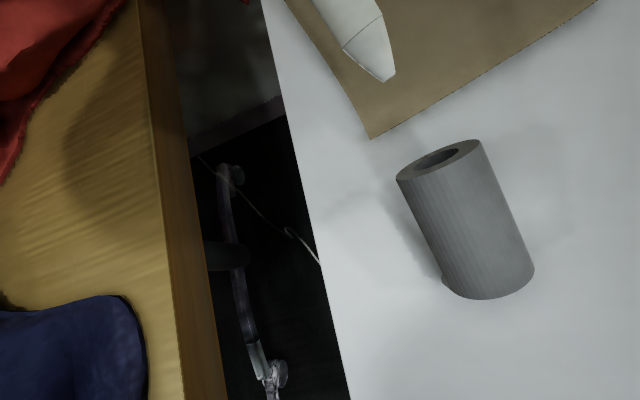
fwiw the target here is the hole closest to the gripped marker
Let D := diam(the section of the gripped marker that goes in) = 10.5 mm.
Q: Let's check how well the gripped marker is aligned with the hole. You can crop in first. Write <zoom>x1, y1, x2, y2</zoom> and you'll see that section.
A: <zoom>250, 0, 580, 330</zoom>
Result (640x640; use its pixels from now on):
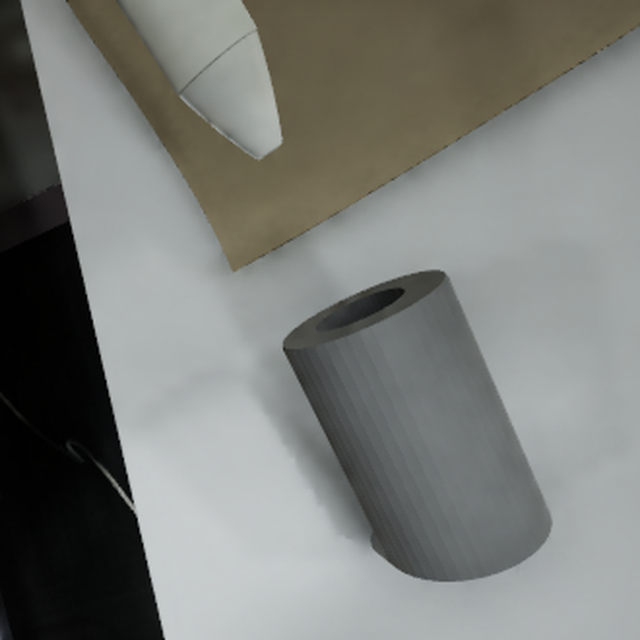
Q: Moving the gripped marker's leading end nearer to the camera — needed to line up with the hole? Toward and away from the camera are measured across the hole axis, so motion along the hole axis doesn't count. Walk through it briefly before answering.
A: Leading end at [270, 151], hole at [358, 309]
Gap along the axis ≈ 23.1 mm
Pushed straight in, it lands at [353, 328]
Its miss has a component of 15.3 px nearer to the camera
Scale that way ≈ 1.78 px/mm
Offset = 15.3 / 1.78 = 8.6 mm
So: No
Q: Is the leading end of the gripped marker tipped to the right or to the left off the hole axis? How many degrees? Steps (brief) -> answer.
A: Leading end at [270, 151]
10 mm back along its center line: [222, 73]
If it were straight, that would be at [231, 68]
The difference has a component of 10.2 px to the left
At about 9.75 px/mm, that's 10.2 / 9.75 = 1.0 mm
Its rear end leans asin(1.0 / 10) = 6° that way, so its leading end points to the right
So: Right, 6°
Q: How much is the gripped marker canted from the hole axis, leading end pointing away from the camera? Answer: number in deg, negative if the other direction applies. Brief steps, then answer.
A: If it were straight, the gripped marker would be seen about 94° from end-on
It's seen about 87° from end-on
Its rear end leans 94 - 87 = 7° nearer to the camera, so its leading end points further from the camera
So: 7
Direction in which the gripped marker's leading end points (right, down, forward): [0.60, 0.76, 0.25]
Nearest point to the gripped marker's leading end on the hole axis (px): [284, 149]
